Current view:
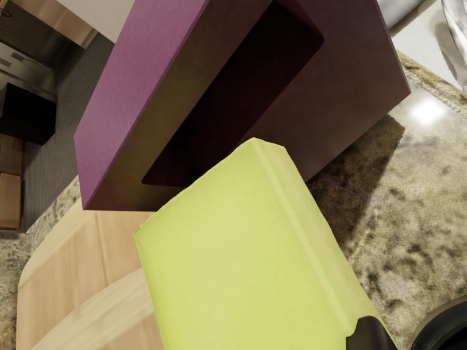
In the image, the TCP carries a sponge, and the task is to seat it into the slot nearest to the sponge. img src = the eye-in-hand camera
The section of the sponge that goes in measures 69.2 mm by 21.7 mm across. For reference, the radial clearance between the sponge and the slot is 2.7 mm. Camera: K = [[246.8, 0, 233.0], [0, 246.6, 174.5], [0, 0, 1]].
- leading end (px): (199, 190)
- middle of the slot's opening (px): (225, 118)
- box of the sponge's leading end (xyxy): [131, 131, 282, 229]
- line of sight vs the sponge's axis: 70 degrees
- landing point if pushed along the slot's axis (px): (192, 173)
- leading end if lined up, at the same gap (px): (236, 135)
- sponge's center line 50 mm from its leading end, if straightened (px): (261, 330)

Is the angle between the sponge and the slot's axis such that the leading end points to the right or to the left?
right

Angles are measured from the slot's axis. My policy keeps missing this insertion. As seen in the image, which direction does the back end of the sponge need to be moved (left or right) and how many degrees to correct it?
Right, 4 degrees

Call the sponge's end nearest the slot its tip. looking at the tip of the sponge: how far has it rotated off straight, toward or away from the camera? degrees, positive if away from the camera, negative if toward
-11°

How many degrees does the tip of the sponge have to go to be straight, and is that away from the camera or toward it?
11°, away from the camera

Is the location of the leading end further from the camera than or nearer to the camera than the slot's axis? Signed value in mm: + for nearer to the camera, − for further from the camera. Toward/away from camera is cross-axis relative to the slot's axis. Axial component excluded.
-19.4

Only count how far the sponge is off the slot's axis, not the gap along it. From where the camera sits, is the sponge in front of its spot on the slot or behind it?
behind

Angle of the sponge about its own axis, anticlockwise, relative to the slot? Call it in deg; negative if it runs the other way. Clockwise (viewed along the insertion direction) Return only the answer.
-1
